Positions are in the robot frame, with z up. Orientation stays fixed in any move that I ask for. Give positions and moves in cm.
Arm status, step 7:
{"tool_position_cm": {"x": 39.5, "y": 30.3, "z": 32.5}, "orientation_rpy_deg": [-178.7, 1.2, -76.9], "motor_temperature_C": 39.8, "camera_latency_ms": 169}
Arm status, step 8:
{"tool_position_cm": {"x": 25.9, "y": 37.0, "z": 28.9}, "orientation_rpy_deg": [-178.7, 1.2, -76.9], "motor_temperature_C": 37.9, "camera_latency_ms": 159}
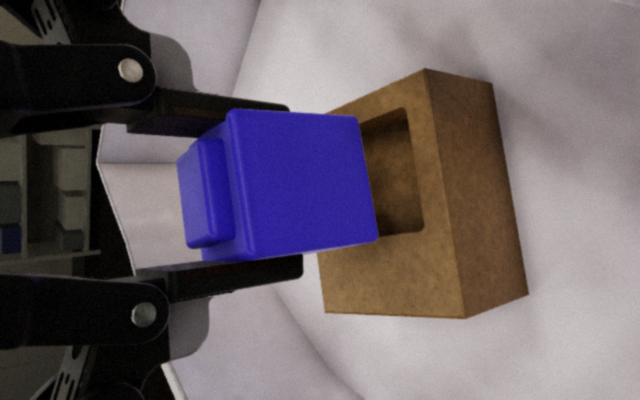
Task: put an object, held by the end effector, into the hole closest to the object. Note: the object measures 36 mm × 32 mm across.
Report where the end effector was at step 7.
{"x": 39.5, "y": 30.3, "z": 32.5}
